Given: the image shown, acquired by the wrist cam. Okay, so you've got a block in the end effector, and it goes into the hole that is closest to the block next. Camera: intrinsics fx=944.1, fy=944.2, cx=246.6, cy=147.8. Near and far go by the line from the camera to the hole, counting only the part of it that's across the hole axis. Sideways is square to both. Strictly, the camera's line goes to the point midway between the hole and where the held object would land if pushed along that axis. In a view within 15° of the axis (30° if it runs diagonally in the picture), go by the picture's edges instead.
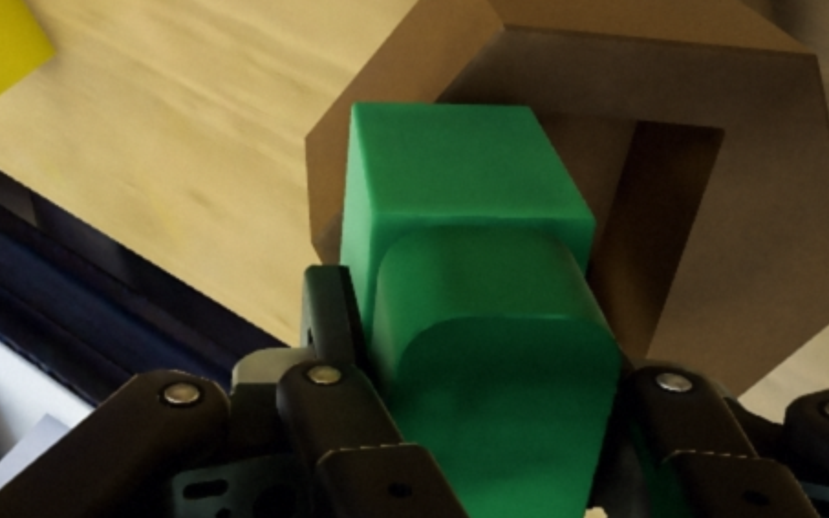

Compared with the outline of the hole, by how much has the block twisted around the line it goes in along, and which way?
Anticlockwise, 4.2°.
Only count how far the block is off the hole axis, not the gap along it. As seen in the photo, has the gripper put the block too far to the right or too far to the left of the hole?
It has put it too far to the left.
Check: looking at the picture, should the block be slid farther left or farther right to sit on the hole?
Farther right
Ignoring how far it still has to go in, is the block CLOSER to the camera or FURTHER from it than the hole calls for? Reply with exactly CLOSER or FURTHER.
CLOSER
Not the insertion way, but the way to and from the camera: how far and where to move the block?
17.9 mm farther from the camera
